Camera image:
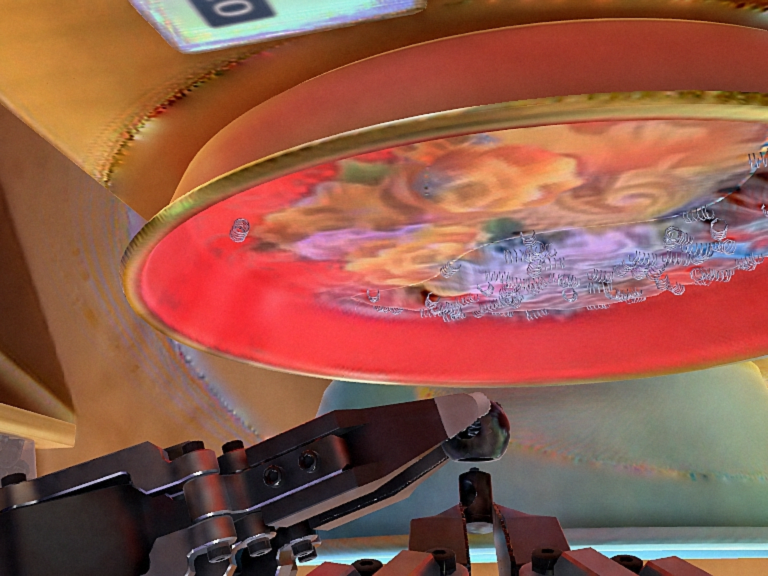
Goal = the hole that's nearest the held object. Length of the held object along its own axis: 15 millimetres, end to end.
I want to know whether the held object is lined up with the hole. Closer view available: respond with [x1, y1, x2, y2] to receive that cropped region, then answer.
[410, 420, 540, 550]
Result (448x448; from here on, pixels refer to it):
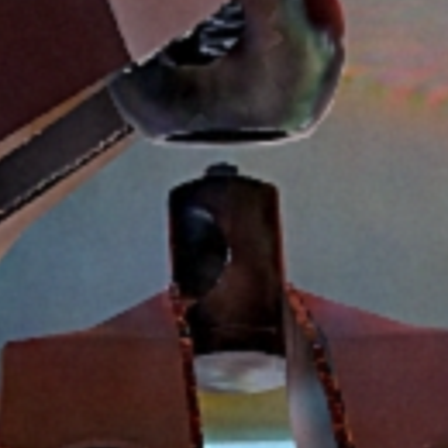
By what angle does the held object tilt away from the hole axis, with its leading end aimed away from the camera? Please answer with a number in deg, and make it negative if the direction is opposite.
16
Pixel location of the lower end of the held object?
[221, 169]
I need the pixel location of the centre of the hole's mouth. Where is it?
[227, 136]
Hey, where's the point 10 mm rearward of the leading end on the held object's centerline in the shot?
[229, 300]
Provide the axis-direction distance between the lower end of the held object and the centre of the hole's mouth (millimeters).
2.0
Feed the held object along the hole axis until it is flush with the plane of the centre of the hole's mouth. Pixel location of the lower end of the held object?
[220, 142]
